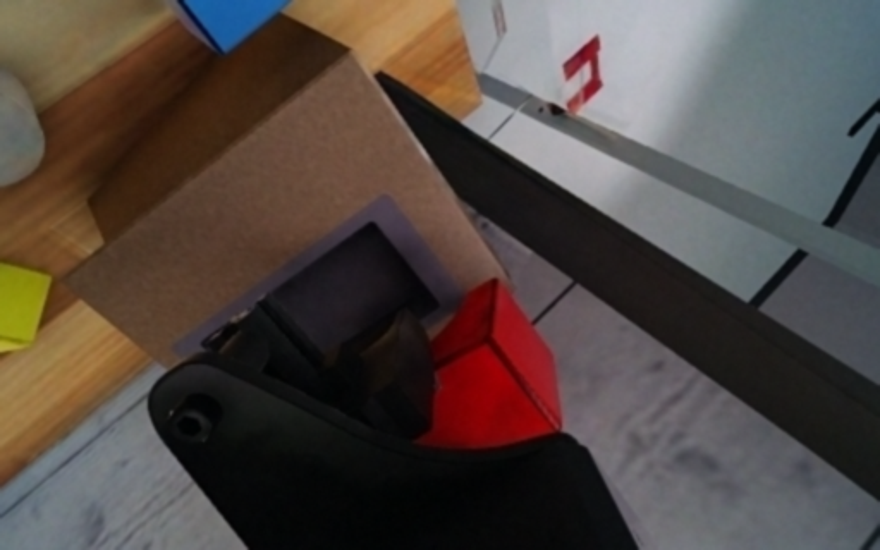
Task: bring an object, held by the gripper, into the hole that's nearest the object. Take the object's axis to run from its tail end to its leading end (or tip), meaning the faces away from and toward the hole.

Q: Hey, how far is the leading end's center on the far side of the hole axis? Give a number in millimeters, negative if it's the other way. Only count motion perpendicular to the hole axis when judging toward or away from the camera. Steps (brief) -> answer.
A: Leading end at (436, 365), hole at (321, 324)
Gap along the axis ≈ 14.7 mm
Pushed straight in, it lands at (432, 338)
Its miss has a component of 11.4 px away from the camera
Scale that way ≈ 2.78 px/mm
Offset = 11.4 / 2.78 = 4.1 mm
=> +4.1
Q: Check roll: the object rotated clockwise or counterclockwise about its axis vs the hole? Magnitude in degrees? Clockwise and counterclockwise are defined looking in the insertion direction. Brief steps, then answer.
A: Across its leading end, its midline runs from (405, 328) to (465, 400)
Matched to the hole, that would run from (407, 327) to (464, 401)
So it's rolled about 2° counterclockwise
=> counterclockwise, 2°
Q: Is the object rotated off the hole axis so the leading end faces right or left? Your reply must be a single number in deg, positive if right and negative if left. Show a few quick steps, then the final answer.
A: Leading end at (436, 365)
20 mm back along its center line: (424, 412)
If it were straight, that would be at (443, 412)
The difference has a component of 18.4 px left
At about 3.96 px/mm, that's 18.4 / 3.96 = 4.6 mm
Its tail end leans asin(4.6 / 20) = 13° that way, so its leading end points right
=> +13
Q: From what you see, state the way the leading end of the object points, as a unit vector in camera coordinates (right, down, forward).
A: [0.14, -0.42, 0.90]
